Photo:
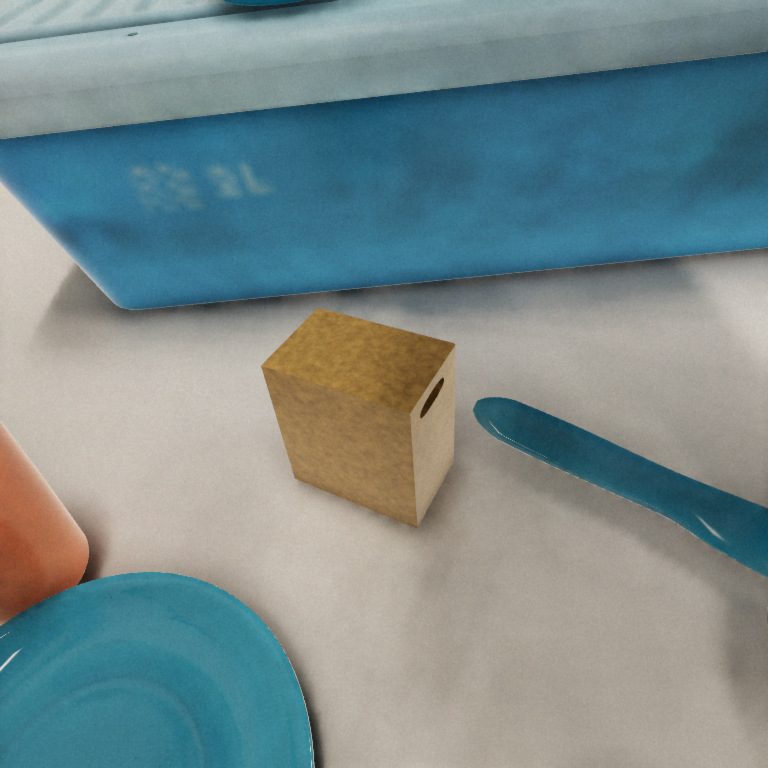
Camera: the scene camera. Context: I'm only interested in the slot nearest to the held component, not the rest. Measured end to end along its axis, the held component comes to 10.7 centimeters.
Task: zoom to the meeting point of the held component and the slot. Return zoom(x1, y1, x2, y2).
zoom(320, 210, 690, 580)
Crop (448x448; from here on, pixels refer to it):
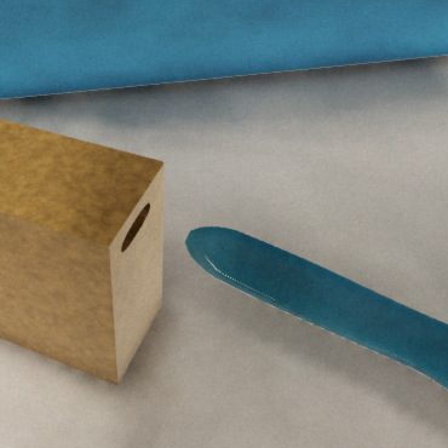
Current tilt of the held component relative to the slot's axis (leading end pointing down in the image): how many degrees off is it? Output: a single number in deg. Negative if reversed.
-7
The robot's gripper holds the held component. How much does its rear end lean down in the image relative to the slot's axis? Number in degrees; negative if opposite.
7
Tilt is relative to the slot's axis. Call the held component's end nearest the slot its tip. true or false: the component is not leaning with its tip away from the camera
true
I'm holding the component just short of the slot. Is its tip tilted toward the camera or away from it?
Toward the camera.
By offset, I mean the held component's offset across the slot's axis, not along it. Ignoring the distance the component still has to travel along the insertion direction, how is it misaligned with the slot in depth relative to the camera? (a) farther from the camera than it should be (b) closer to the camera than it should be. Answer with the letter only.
a
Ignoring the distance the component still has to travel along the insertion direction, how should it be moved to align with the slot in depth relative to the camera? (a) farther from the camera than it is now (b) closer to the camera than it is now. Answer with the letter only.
b
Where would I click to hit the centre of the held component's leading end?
[187, 236]
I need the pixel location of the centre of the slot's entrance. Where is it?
[136, 226]
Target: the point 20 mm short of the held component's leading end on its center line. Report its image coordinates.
[286, 279]
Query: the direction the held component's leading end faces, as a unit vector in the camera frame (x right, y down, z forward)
[-0.88, -0.40, 0.24]
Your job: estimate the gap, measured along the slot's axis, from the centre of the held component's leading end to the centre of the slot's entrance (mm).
10.3
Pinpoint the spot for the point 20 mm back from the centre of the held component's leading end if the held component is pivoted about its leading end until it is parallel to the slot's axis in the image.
[290, 267]
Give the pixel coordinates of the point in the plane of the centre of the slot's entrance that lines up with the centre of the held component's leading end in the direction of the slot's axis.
[139, 221]
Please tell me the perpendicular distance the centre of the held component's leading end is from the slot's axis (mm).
1.7
